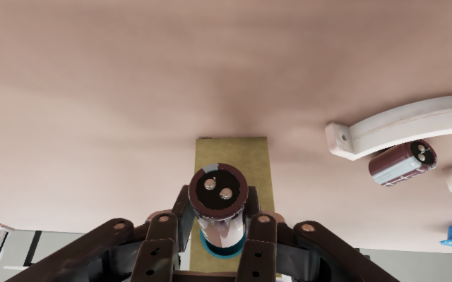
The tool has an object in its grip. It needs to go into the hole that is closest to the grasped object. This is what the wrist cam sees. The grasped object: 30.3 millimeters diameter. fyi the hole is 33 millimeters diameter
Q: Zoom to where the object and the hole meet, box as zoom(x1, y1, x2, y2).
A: zoom(180, 180, 280, 280)
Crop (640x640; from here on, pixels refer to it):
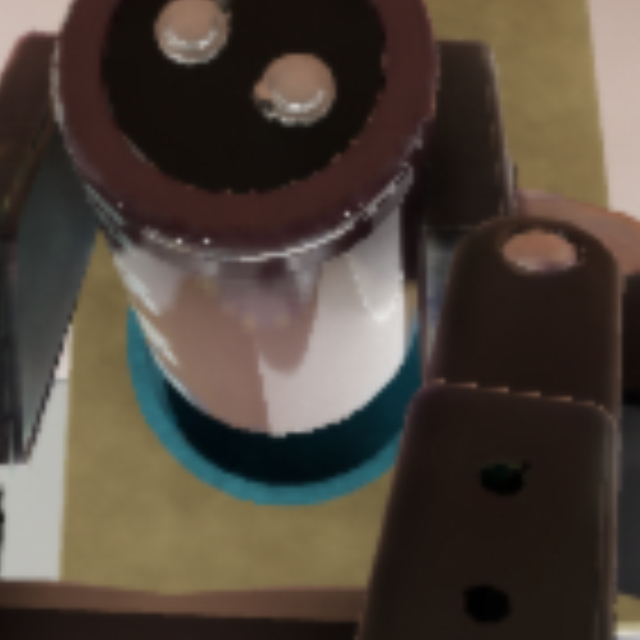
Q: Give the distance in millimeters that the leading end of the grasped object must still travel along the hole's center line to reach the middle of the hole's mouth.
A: Unclear when looking along the axis: probably 7 to 28 mm. A side view would settle it.
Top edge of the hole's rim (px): x=288, y=185
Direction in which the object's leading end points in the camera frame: [0.04, 0.57, 0.82]
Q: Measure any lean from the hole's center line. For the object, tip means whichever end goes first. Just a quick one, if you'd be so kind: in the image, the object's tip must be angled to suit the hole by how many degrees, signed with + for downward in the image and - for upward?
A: -5.7°
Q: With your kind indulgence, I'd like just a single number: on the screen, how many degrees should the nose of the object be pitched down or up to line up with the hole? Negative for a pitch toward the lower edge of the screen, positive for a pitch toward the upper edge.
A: +5.7°
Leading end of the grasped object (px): x=281, y=288
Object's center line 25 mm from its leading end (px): x=268, y=209
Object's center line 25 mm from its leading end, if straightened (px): x=266, y=235
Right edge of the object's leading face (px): x=422, y=287
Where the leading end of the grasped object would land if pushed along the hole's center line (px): x=287, y=311
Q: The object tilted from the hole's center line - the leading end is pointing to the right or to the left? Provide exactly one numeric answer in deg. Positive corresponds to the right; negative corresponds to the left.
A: -0.4
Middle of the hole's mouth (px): x=288, y=329
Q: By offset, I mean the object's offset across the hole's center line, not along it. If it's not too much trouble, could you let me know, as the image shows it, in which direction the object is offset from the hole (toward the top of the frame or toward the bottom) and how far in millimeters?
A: Toward the top of the frame, 1.9 mm
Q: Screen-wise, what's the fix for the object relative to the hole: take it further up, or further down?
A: Take it further down on the screen.
